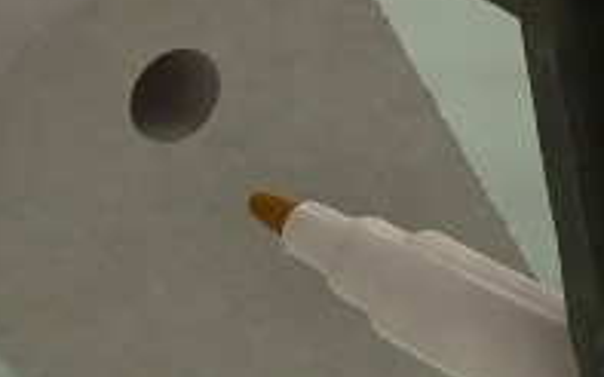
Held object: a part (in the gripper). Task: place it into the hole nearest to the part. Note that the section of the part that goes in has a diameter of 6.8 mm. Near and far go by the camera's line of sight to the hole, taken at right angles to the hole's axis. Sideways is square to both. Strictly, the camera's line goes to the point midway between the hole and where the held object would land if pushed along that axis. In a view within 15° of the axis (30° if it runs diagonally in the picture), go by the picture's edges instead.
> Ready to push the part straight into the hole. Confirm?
Not yet. Swing the part's back end 7 degrees down in the image and 7 degrees toward the camera, pivoting on its leading end. Shift the part 3 mm up in the image. Then guide it straight in.

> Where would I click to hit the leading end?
(255, 201)

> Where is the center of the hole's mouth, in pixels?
(175, 95)

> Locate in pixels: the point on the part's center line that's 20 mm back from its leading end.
(436, 298)

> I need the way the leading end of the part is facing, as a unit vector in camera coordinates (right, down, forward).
[-0.77, -0.34, 0.54]

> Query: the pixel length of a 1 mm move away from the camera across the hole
9.0

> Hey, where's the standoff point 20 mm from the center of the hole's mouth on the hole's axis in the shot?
(303, 188)

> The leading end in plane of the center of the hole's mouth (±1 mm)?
no

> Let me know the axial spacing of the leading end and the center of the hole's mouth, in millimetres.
17 mm

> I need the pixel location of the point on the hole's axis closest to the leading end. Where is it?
(281, 172)

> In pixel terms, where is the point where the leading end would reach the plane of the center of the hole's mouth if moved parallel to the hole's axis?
(151, 122)
